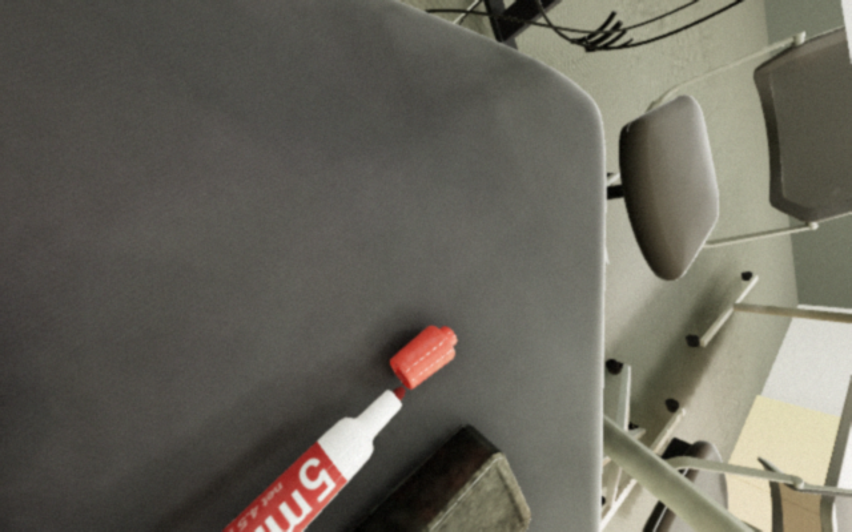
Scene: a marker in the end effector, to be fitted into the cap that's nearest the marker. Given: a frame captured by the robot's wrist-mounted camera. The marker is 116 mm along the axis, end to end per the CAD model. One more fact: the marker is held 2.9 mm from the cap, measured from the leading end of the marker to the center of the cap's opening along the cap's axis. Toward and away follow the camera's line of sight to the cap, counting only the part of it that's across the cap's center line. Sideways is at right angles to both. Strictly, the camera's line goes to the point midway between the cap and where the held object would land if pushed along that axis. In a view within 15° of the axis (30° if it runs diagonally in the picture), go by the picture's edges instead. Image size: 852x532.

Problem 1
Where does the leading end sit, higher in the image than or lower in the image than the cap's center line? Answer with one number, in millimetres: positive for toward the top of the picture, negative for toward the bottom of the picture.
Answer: -5
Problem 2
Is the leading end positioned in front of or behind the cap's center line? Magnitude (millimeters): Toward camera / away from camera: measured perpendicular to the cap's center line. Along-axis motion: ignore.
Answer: Can't tell exactly from this view: somewhere between 8 mm in front and 5 mm behind. A closer look or another angle would help.
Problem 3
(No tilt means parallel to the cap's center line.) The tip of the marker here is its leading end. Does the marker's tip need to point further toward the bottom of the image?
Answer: Yes
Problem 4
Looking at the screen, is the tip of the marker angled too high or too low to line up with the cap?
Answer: Too high
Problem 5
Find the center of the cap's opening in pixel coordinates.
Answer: (400, 374)
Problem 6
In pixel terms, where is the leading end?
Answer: (403, 388)
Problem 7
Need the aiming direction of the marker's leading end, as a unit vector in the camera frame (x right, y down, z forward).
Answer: [0.68, -0.54, 0.50]
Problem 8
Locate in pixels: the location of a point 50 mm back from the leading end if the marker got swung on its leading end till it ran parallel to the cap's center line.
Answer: (288, 485)
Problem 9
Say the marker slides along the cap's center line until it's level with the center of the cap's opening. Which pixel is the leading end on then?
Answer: (409, 384)
